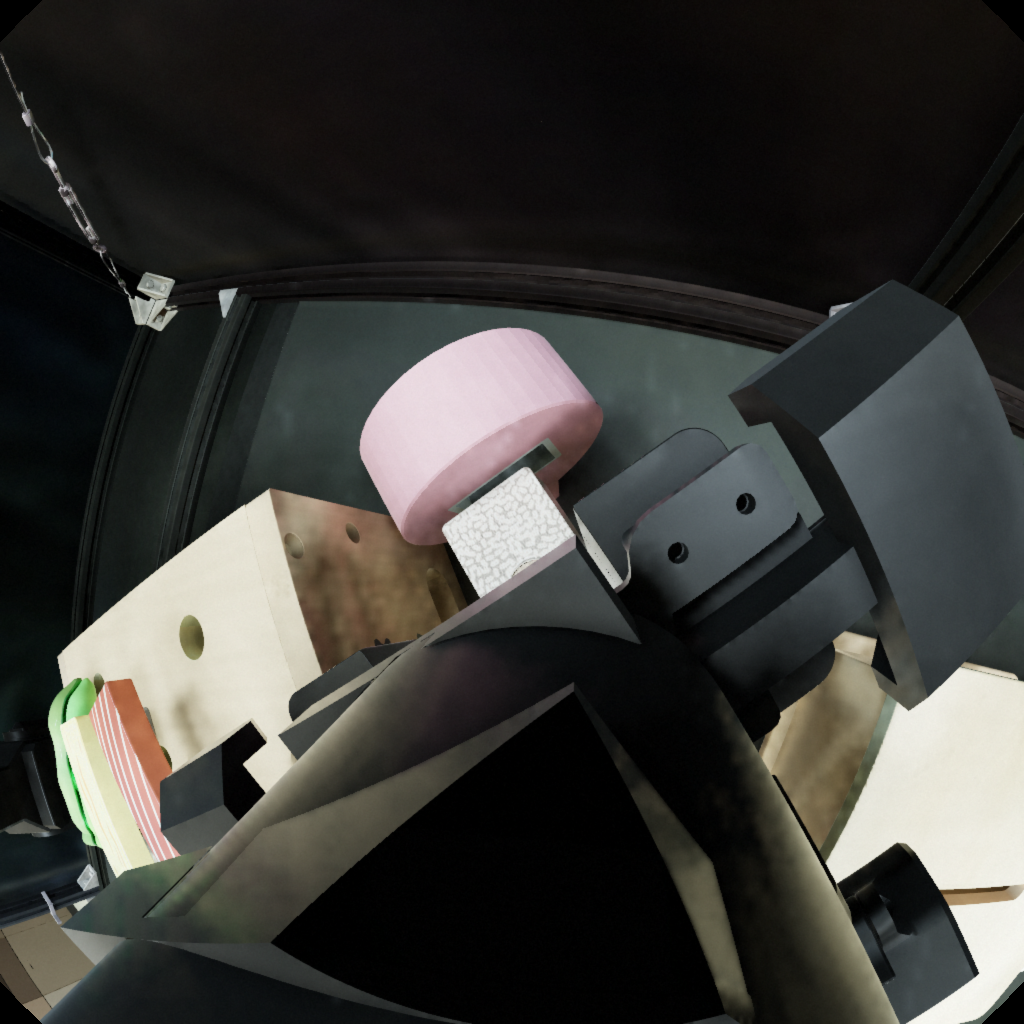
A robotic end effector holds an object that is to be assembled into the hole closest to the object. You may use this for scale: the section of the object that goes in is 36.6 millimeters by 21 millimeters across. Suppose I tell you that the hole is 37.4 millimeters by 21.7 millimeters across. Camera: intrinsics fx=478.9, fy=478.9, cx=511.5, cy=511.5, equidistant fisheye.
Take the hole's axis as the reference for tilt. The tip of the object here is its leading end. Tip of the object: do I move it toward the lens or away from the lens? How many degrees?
Toward the lens, 5.5°
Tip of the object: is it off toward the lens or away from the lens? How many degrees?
Away from the lens, 5.5°
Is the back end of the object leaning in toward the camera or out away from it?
toward
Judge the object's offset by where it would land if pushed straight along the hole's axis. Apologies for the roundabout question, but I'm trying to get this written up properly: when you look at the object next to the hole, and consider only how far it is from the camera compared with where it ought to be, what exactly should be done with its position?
Move it farther from the camera
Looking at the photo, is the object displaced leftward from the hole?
Yes
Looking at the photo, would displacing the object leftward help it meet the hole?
No
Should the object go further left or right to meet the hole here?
right
